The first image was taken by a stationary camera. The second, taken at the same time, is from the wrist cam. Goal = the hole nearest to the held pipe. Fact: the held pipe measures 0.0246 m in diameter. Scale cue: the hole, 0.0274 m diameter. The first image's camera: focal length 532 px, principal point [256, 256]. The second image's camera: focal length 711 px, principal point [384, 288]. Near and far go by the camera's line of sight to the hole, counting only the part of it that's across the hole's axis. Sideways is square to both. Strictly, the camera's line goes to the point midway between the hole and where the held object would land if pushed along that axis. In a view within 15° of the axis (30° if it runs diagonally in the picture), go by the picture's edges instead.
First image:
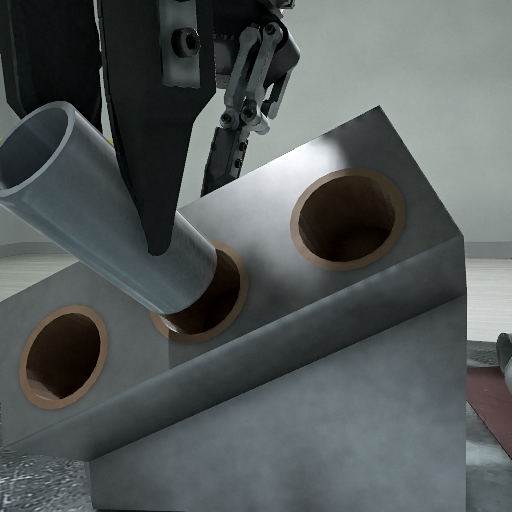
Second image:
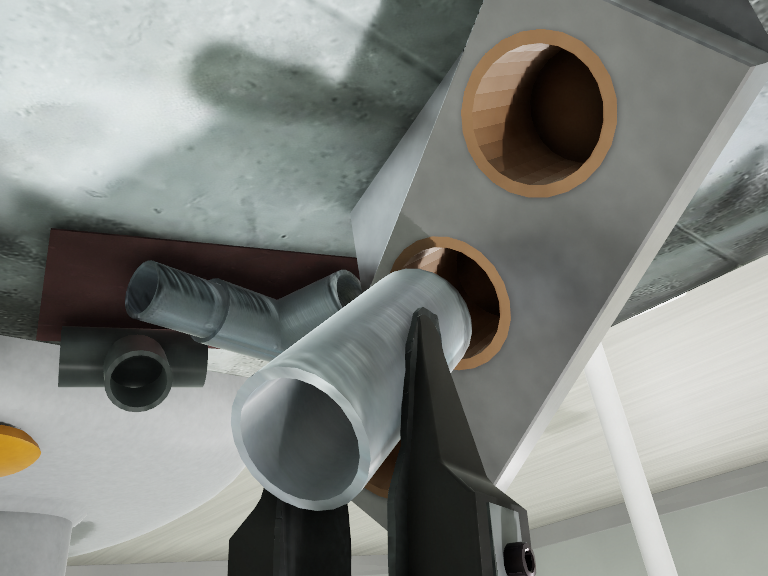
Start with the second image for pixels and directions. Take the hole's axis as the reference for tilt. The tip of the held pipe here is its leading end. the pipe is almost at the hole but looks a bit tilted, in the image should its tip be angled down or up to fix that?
its tip should be angled down.
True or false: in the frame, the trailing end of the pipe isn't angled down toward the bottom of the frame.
False
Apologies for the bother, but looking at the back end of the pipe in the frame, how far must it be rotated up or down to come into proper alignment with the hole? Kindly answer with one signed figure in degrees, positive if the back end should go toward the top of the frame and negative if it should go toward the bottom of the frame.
+6°
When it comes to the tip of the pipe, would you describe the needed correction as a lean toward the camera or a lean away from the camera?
Toward
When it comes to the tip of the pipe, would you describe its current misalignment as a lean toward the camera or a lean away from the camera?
Away
